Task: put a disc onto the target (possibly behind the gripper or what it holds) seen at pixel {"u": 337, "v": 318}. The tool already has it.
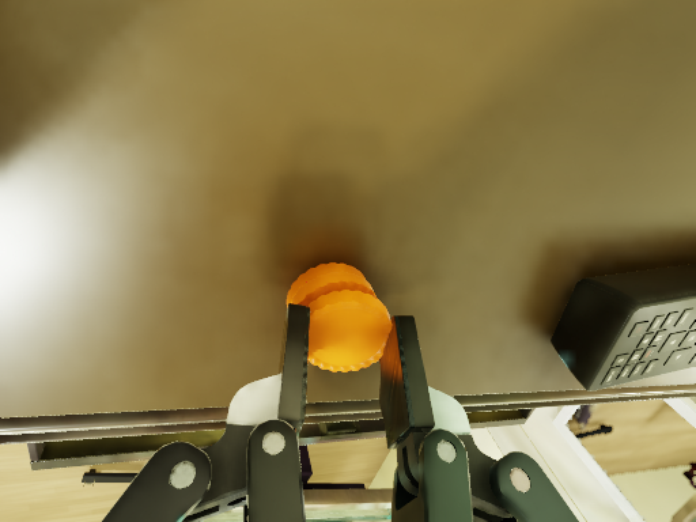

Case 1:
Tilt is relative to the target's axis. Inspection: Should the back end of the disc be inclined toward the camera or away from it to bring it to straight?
The back end should be inclined 3° away from the camera.
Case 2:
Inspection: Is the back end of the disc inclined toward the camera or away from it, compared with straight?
The back end is inclined 3° toward the camera.
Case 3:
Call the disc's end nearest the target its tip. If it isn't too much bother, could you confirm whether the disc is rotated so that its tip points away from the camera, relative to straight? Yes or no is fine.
Yes
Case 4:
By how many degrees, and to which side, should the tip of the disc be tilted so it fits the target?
10° to the left
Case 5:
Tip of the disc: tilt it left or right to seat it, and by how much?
Left by 10°
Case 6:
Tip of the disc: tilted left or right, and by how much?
Right by 10°
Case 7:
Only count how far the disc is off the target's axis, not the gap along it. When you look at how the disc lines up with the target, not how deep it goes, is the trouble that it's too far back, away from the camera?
Yes
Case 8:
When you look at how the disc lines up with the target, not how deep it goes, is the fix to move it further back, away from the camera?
No
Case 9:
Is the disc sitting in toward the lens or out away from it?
out
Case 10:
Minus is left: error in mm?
1.5 mm
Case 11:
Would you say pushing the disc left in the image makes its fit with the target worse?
No
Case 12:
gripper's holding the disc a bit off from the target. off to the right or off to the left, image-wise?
to the right
